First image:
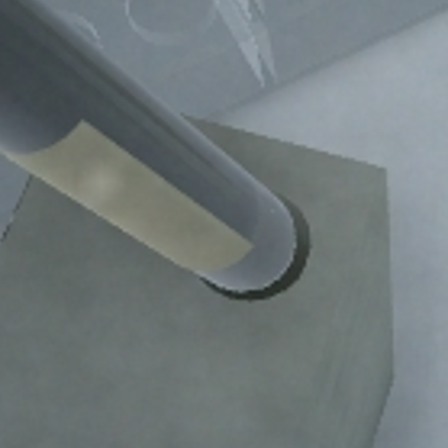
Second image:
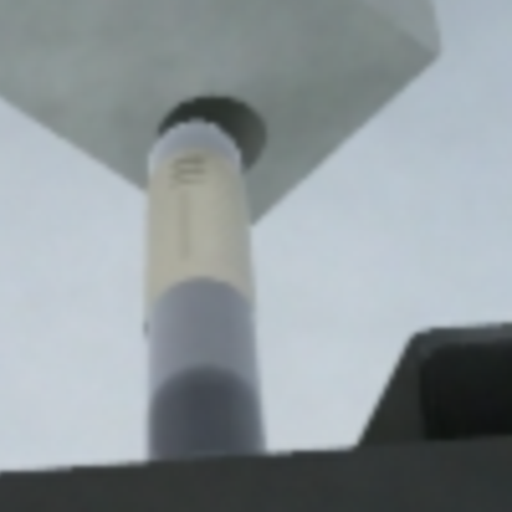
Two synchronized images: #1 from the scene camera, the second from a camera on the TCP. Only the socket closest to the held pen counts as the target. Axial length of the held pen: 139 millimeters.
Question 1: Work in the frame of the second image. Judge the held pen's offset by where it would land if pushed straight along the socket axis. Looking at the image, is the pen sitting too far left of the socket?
Yes
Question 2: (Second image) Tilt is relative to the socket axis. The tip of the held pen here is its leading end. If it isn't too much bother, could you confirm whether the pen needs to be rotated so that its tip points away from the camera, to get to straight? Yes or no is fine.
No
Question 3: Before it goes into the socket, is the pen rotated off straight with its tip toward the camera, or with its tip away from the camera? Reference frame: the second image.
It's rotated with its tip away from the camera.
